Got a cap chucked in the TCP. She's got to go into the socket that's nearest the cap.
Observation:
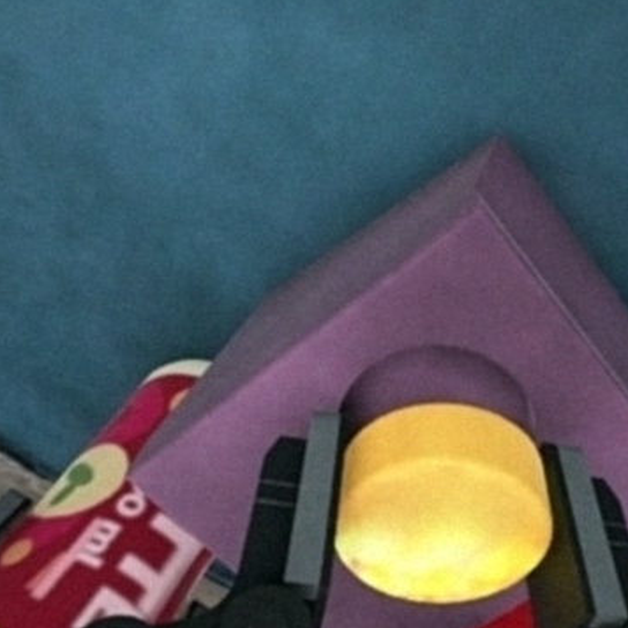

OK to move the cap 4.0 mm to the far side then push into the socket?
Not yet. Swing the cap's rear end 14 degrees to the near side, pivoting on its leading end. Then make that move, and push it straight in.
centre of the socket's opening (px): [435, 435]
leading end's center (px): [442, 470]
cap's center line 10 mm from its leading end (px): [444, 512]
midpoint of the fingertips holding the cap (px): [438, 481]
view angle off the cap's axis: 48 degrees
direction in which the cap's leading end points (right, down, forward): [-0.01, -0.60, 0.80]
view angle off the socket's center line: 31 degrees
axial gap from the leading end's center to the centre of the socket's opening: 19.5 mm
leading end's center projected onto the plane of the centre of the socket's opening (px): [437, 419]
